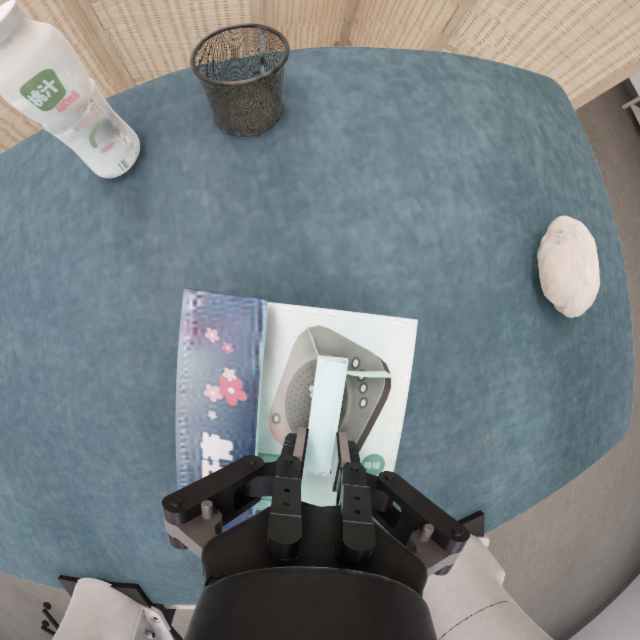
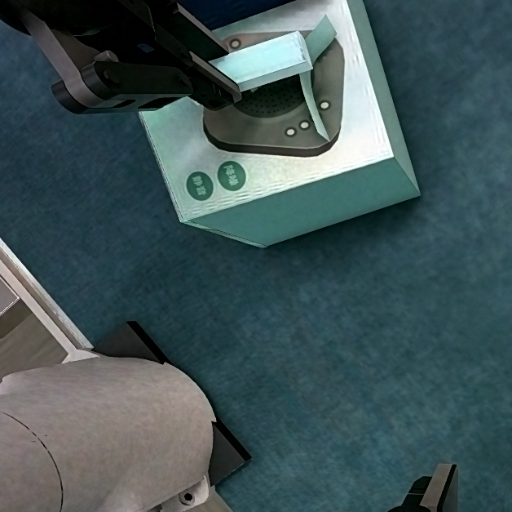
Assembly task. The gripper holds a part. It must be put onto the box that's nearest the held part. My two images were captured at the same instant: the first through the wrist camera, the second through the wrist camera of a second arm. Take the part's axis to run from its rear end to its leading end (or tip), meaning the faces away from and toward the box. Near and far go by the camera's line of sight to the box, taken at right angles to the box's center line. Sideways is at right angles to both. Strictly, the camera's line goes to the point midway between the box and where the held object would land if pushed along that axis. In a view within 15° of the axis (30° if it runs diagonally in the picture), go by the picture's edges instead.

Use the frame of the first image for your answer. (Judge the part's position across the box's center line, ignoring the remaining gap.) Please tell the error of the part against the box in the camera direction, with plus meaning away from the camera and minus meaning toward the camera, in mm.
-13.3 mm

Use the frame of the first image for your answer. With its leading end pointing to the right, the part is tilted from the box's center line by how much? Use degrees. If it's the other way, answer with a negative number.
+7

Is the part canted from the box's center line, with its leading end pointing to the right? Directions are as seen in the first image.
yes

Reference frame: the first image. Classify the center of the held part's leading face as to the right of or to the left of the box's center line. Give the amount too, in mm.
left, 3.1 mm

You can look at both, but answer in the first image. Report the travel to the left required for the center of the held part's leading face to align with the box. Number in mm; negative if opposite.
-3.1
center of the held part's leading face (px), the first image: [324, 417]
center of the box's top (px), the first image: [332, 423]
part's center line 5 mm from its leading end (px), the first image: [324, 419]
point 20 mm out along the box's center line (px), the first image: [337, 433]
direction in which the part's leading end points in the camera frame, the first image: [0.00, -0.02, 1.00]
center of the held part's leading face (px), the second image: [250, 73]
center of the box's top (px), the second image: [257, 107]
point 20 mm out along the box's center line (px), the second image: [239, 92]
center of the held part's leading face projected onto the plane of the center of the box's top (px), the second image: [265, 88]
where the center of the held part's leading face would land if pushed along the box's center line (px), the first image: [320, 409]
